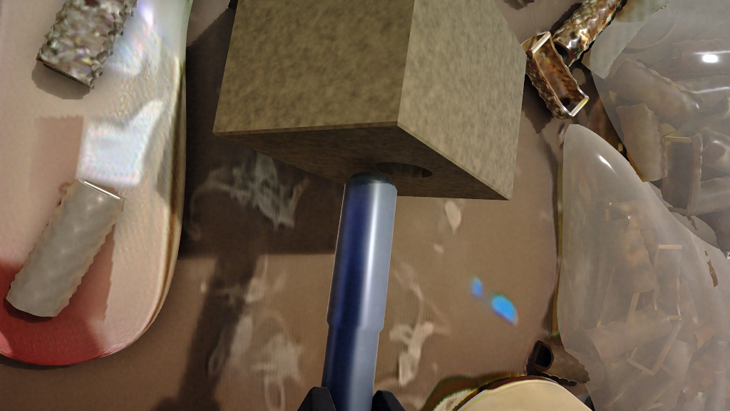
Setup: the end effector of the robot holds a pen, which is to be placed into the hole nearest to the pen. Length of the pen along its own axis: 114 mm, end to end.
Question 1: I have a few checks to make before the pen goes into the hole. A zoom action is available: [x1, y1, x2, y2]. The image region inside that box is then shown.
[210, 140, 470, 400]
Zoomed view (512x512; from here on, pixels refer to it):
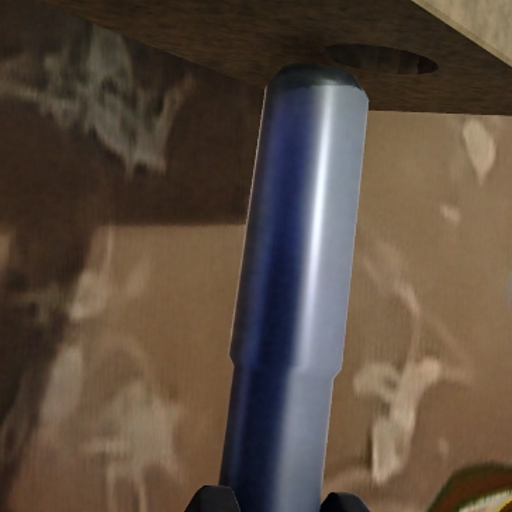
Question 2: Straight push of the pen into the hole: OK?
Not yet. Swing the pen's rear end 5.9 deg further from the camera, pivoting on its leading end. Move the pen 7.0 mm to the right. Then slide it straight in.
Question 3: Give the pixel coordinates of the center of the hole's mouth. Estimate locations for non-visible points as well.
[379, 60]
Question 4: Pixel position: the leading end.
[319, 75]
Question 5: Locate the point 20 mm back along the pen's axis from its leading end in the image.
[300, 237]
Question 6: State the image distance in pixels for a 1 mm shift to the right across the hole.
8.1
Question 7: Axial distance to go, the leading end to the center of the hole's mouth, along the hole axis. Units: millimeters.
3.1 mm
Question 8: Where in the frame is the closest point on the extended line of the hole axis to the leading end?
[376, 84]
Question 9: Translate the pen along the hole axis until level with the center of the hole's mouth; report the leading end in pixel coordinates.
[322, 51]
